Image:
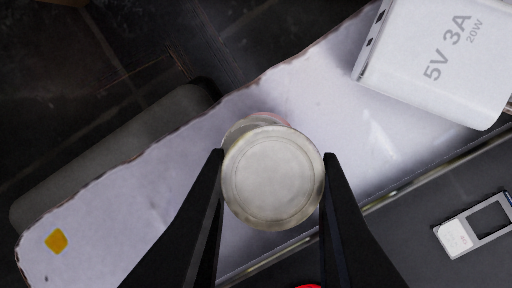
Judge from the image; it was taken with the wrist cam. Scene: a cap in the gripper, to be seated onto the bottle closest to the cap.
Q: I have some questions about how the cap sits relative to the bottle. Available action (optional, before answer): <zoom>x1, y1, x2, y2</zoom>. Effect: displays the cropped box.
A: <zoom>190, 88, 390, 288</zoom>
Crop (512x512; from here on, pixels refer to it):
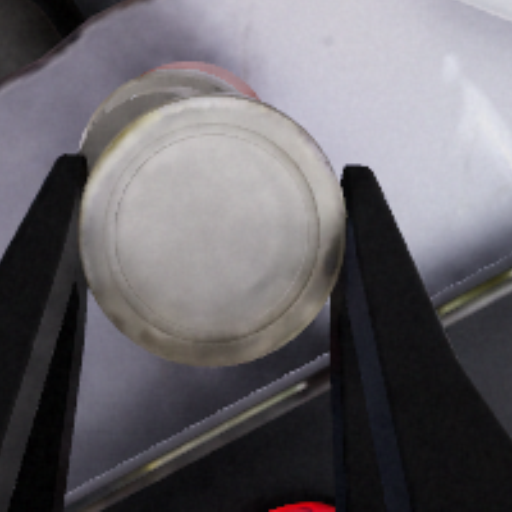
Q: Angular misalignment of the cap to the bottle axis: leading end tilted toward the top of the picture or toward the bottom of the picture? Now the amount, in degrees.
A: down, 4°
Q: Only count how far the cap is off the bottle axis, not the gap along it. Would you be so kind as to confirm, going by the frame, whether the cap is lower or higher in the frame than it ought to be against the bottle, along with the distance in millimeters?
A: Lower, 3.2 mm
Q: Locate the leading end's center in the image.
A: (212, 218)
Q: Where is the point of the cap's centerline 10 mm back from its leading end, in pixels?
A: (210, 233)
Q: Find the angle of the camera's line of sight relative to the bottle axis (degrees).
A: 14°
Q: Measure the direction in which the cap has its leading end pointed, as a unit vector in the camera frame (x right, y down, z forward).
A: [0.06, -0.10, 0.99]
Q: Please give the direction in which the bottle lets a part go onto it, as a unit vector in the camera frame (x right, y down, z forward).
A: [0.12, -0.17, 0.98]
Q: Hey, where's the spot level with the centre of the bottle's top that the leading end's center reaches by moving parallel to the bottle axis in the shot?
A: (214, 211)
